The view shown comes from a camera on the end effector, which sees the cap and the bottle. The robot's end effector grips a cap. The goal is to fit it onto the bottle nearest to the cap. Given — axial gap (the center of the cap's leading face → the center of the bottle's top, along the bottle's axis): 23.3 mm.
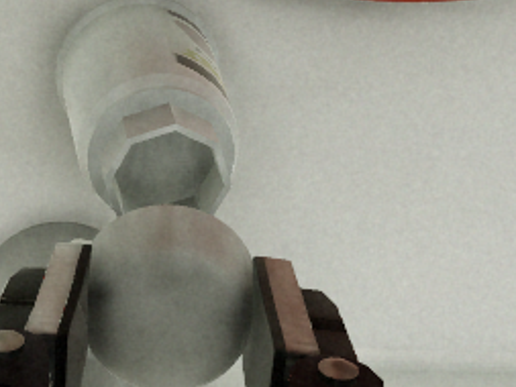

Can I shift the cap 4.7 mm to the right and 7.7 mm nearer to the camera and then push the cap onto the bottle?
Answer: Not yet. Tilt the cap's tail end 8° to the right and 4° further from the camera, pivoting on its leading end. Then make that move, and push it straight on.
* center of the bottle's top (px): [168, 183]
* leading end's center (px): [167, 282]
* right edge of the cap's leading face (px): [254, 268]
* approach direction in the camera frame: [-0.10, -0.43, 0.90]
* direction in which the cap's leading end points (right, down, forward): [0.05, -0.41, 0.91]
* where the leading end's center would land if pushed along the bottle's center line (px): [154, 220]
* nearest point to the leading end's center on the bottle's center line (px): [184, 241]
